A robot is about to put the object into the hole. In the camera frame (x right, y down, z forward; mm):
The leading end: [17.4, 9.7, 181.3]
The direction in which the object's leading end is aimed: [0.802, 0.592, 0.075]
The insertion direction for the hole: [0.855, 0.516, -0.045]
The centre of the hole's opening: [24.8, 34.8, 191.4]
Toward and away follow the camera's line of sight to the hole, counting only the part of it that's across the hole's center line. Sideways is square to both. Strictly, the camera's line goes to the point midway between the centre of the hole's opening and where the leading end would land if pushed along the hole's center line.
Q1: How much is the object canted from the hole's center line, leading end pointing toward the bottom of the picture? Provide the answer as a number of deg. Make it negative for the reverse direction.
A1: 5

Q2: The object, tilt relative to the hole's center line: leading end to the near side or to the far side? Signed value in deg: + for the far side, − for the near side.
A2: 7

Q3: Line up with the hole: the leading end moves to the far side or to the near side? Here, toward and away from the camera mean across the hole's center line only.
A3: Far side

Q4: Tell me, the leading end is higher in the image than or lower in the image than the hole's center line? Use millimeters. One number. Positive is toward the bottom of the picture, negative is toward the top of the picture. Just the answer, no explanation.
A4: -17.2
